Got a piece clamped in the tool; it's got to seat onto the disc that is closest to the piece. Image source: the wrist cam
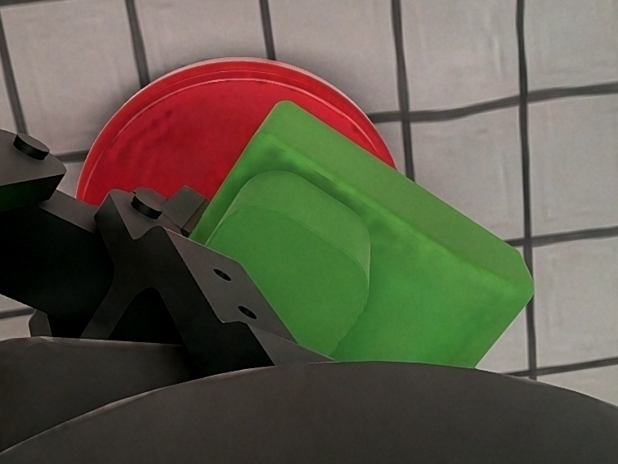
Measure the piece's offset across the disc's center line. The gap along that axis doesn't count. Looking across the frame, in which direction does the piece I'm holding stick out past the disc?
To the right.

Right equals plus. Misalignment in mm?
20.7 mm

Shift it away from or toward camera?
Away

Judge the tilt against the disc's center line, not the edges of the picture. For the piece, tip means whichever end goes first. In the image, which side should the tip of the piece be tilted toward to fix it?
Left
